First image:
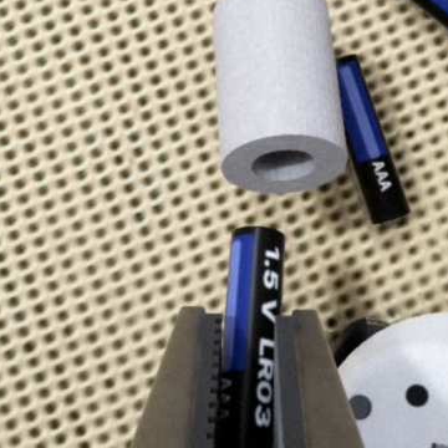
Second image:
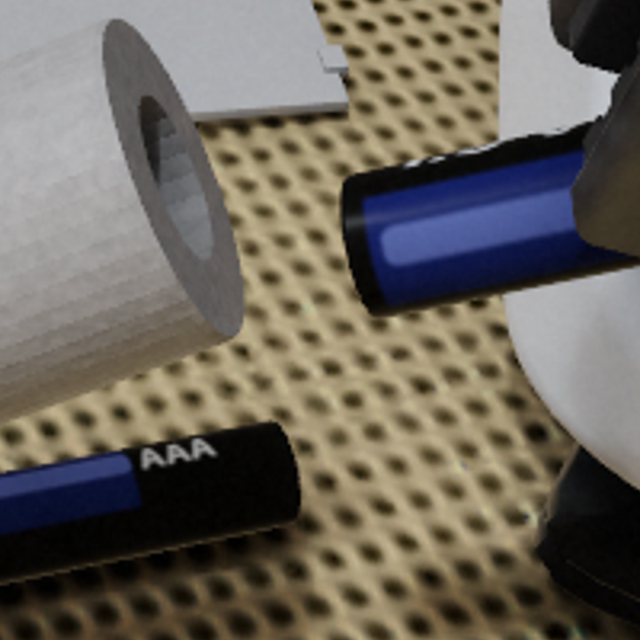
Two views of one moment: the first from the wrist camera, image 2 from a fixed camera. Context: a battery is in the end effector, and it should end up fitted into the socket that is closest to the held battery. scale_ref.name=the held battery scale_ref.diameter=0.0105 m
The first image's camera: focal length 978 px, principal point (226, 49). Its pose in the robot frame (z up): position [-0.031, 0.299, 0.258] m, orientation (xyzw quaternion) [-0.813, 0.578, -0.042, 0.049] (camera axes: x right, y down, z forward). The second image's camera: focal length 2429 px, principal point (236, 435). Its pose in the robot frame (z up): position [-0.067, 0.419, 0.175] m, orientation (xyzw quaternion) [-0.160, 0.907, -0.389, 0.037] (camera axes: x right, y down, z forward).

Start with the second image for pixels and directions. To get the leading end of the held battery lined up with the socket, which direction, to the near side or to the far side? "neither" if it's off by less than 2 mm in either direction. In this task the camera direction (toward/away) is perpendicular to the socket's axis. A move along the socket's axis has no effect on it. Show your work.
The second image: leading end at (355, 249), socket at (176, 177)
The first image: leading end at (258, 232), socket at (284, 165)
Let g be the gap along the axis, d the offset away from the second image's camera, and s the offset downward in the second image
s ≈ 9.4 mm
In the second image it looks 10.1 mm out along the axis: 0.97 g + 0.23 d - 0.01 s = 10.1
In the first image it looks -6.1 mm across the axis (right is positive): 0.74 d - 0.67 s = -6.1
Solving: g = 10.4 mm, d = 0.3 mm
Final answer: neither
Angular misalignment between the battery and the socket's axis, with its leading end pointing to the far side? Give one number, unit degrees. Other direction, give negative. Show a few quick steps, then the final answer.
Leading end at (355, 249)
10 mm back along its center line: (491, 220)
If it were straight, that would be at (487, 200)
The difference has a component of 0.9 px to the near side
At about 1.8 px/mm, that's 0.9 / 1.8 = 0.5 mm
Its rear end leans asin(0.5 / 10) = 3° that way, so its leading end points to the far side
Final answer: 3
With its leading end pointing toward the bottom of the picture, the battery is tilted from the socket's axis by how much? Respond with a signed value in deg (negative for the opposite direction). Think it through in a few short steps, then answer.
Leading end at (355, 249)
10 mm back along its center line: (491, 220)
If it were straight, that would be at (487, 200)
The difference has a component of 19.9 px toward the bottom of the picture
At about 14.21 px/mm, that's 19.9 / 14.21 = 1.4 mm
Its rear end leans asin(1.4 / 10) = 8° that way, so its leading end points toward the top of the picture
Final answer: -8
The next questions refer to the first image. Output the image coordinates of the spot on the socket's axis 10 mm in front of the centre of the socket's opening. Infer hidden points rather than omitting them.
(288, 212)
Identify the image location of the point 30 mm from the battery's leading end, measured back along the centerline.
(247, 393)
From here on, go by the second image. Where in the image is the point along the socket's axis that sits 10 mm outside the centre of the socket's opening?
(304, 128)
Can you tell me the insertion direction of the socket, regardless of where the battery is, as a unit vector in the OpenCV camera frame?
[-0.91, 0.32, 0.25]
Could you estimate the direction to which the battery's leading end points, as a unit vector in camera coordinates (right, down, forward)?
[-0.94, 0.18, 0.28]
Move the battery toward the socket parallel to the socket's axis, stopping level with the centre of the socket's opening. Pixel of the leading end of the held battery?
(223, 298)
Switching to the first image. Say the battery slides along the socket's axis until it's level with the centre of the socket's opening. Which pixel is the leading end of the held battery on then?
(255, 184)
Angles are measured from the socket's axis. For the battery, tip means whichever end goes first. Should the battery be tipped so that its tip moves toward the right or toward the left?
Its tip should move toward the left.
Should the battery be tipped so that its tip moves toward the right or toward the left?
Its tip should move toward the left.
